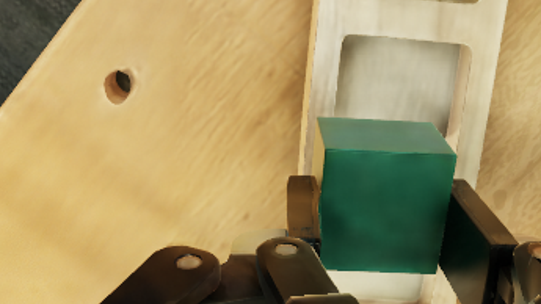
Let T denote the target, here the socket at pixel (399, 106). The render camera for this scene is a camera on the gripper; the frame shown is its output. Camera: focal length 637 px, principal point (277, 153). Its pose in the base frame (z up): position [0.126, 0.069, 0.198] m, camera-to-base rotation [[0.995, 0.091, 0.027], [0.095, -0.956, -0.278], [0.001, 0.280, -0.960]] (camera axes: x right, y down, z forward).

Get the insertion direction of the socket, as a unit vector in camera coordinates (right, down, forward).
[0.00, -0.28, 0.96]
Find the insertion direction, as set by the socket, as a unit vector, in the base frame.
[0.00, 0.00, -1.00]
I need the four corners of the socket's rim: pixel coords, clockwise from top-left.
(342, 33), (474, 44), (452, 174), (327, 164)
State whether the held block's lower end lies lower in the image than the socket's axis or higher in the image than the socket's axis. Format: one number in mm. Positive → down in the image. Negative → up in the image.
17
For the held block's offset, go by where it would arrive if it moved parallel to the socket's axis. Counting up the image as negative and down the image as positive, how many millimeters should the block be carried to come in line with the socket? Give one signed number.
-17 mm
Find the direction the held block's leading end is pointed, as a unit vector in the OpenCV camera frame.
[-0.03, -0.38, 0.92]
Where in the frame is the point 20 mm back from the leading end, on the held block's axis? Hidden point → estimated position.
(380, 208)
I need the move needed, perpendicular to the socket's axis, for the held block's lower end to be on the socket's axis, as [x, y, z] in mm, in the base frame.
[8.8, 17.7, 0.0]
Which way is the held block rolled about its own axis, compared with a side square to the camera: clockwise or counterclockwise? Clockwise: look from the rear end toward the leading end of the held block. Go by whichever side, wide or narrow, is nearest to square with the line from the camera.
Clockwise
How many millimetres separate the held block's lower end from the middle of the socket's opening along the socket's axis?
14 mm
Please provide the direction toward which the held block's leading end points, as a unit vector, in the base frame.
[-0.04, 0.11, -0.99]
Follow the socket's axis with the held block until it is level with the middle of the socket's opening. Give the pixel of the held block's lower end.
(361, 160)
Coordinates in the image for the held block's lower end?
(367, 175)
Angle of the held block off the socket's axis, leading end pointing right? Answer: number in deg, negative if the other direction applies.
-2
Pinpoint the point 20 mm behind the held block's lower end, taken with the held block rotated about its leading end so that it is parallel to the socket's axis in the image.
(378, 200)
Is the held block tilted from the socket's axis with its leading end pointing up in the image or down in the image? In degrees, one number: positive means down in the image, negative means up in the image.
-6
